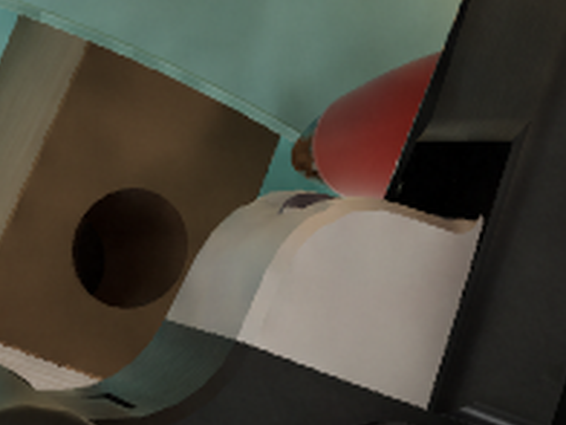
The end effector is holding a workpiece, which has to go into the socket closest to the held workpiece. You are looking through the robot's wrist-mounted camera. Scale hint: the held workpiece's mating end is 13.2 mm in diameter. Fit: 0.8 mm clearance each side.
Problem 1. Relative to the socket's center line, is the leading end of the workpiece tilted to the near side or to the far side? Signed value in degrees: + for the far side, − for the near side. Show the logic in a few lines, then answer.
If it were straight, the workpiece would be seen about 21° from end-on
It's seen about 20° from end-on
Its back end leans 21 - 20 = 1° to the near side, so its leading end points to the far side
=> +1
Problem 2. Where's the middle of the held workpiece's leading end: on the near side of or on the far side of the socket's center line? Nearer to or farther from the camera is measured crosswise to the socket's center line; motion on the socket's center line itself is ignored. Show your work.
Leading end at [309, 156], socket at [131, 247]
Gap along the axis ≈ 57.0 mm
Pushed straight in, it lands at [148, 199]
Its miss has a component of 25.5 px to the far side
Scale that way ≈ 7.91 px/mm
Offset = 25.5 / 7.91 = 3.2 mm
=> Far side
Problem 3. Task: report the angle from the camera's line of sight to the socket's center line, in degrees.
16
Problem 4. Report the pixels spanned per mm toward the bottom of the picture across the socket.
8.1
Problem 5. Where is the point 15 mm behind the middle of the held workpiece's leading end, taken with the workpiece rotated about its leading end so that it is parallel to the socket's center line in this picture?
[366, 141]
